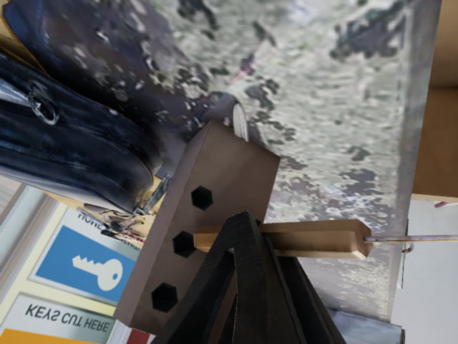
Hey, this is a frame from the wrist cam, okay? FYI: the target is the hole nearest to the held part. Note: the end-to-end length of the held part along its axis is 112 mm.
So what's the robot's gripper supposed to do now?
Swing the held part's back end 7° up in the image and 10° towards the camera, pivoting on its leading end. Shift the held part 0.5 mm down in the image and 4.9 mm towards the camera. Then push it straight in.
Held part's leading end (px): [201, 239]
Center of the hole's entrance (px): [184, 244]
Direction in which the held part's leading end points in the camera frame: [-0.62, 0.16, 0.77]
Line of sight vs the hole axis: 20°
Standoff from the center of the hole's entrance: 9.2 mm
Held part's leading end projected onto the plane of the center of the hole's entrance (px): [193, 240]
